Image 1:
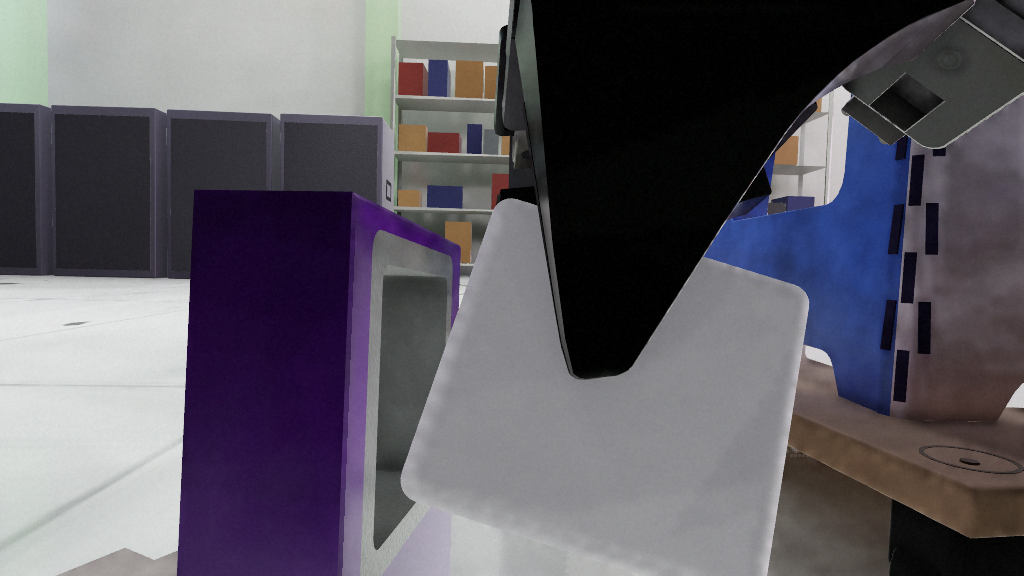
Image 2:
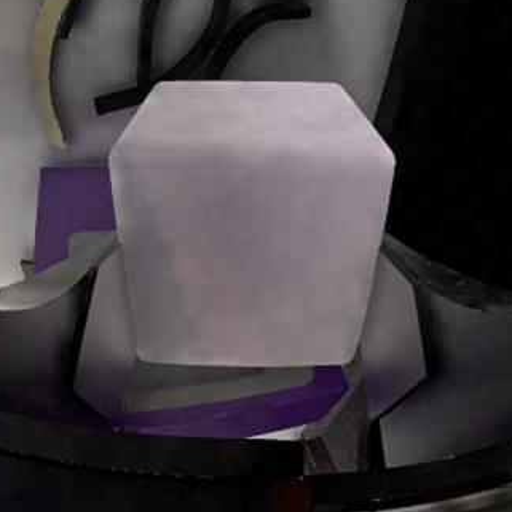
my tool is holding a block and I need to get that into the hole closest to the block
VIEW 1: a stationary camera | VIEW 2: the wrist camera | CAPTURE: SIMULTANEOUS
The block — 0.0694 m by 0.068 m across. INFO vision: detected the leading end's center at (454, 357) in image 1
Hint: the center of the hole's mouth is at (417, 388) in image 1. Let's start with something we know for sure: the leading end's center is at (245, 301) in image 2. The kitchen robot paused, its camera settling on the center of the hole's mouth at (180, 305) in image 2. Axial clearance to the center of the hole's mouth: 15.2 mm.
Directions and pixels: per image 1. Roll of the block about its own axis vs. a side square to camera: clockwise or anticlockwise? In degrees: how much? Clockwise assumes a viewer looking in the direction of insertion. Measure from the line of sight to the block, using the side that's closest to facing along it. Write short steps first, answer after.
Across its leading end, its midline runs from (411, 483) to (492, 246)
Square to the camera, that would run from (414, 481) to (492, 241)
So it's rolled about 9° clockwise
Answer: 9° clockwise

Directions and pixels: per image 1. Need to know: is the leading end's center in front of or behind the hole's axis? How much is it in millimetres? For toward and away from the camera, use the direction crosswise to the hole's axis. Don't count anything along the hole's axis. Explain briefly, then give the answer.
Image 1: leading end at (454, 357), hole at (417, 388)
Image 2: leading end at (245, 301), hole at (180, 305)
Let g be the gap along the axis, d the offset away from image 1's camera, and s the offset downward in image 1
s ≈ -8.8 mm
In image 1 it looks 9.0 mm out along the axis: 0.97 g + 0.26 d + 0.01 s = 9.0
In image 2 it looks 23.4 mm across the axis (right is positive): -0.99 d - 0.16 s = 23.4
Solving: g = 15.3 mm, d = -22.2 mm
Answer: 22.2 mm in front

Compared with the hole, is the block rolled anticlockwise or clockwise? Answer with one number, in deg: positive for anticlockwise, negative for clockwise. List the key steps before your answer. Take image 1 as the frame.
Across its leading end, its midline runs from (411, 483) to (492, 246)
Matched to the hole, that would run from (417, 477) to (492, 238)
So it's rolled about 17° clockwise
Answer: -17

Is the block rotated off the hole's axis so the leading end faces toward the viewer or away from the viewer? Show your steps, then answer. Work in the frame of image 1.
If it were straight, the block would be seen about 78° from end-on
It's seen about 85° from end-on
Its rear end leans 85 - 78 = 7° away from the viewer, so its leading end points toward the viewer
Answer: toward

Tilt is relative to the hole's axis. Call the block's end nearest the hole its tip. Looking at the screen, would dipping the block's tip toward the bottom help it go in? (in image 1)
Yes

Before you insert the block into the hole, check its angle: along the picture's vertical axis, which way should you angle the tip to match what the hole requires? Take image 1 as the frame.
Down

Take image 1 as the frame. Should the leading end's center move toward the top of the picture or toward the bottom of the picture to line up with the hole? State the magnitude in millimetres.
8.8 mm down

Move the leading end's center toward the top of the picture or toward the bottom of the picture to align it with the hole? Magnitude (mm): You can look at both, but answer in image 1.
8.8 mm down
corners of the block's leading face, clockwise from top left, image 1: (497, 193), (489, 282), (423, 480), (393, 489)
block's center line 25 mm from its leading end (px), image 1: (545, 386)
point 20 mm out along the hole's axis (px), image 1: (483, 391)
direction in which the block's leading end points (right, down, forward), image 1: [-0.95, -0.30, 0.03]
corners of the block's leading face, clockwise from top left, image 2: (167, 249), (323, 250), (351, 366), (139, 364)
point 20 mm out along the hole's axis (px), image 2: (184, 274)
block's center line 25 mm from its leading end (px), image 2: (247, 246)
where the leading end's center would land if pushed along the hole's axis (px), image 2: (238, 323)
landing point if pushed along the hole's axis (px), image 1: (398, 355)
